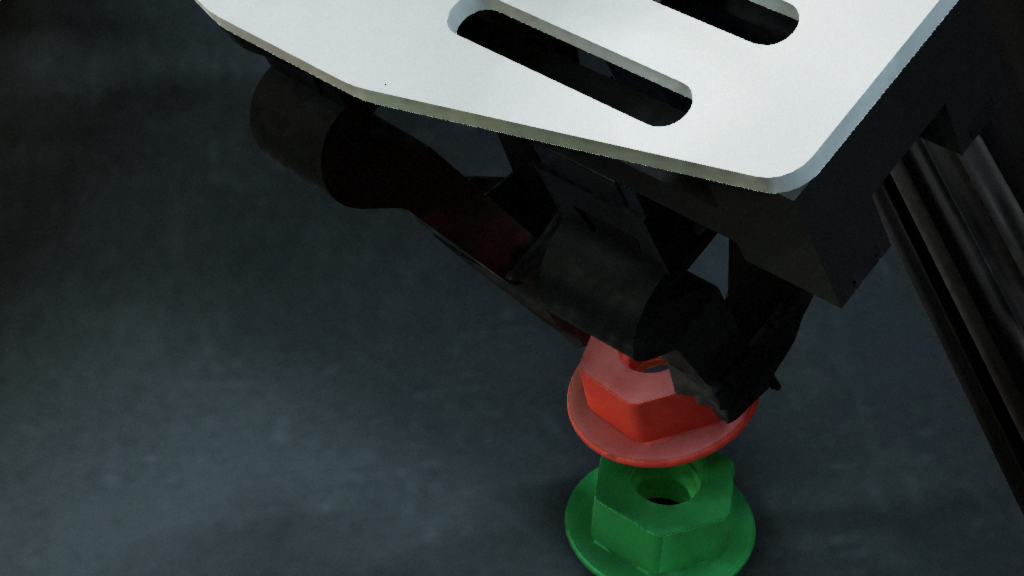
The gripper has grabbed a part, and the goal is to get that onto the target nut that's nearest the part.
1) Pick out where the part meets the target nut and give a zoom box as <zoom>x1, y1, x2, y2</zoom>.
<zoom>460, 226, 810, 576</zoom>
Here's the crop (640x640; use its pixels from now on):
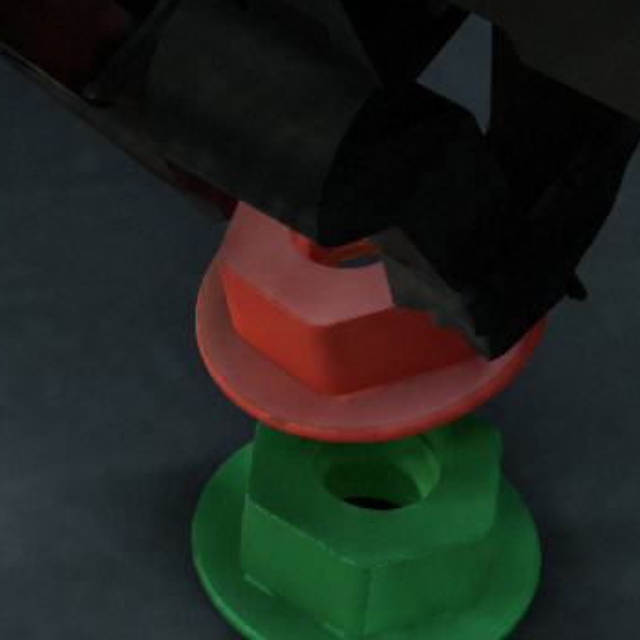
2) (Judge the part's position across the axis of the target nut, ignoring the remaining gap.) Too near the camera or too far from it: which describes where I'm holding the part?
Too far from it.
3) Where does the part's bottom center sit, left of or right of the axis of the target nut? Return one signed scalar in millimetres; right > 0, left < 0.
-2.1
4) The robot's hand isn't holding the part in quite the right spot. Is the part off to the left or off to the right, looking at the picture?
It's off to the left.
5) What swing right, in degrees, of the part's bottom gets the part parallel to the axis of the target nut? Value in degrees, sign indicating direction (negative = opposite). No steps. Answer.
-12.5
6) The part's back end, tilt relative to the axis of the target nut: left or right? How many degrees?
12.5° left
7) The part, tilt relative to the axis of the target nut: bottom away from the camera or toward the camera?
away
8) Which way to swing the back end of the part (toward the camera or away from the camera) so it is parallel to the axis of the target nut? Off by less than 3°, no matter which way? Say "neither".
away
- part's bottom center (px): (373, 309)
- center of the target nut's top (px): (377, 462)
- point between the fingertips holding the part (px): (397, 236)
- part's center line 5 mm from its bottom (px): (365, 274)
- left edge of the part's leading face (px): (198, 312)
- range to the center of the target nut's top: 36.3 cm
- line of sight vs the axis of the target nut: 44.0°
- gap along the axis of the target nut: 10.7 mm
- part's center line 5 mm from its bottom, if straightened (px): (377, 271)
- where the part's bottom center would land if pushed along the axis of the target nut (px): (364, 387)
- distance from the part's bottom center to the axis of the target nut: 10.1 mm
